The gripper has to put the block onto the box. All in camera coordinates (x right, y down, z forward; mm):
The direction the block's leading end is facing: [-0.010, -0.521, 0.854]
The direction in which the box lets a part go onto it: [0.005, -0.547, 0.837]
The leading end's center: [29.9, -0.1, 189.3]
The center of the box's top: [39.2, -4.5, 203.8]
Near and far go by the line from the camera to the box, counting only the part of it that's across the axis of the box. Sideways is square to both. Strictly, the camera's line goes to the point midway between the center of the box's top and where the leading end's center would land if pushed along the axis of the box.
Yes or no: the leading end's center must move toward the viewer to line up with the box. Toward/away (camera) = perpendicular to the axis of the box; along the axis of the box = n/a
no
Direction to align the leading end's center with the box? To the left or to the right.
right
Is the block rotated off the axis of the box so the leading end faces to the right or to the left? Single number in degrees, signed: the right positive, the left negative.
-1
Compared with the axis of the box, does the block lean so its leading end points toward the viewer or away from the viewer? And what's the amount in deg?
1° away
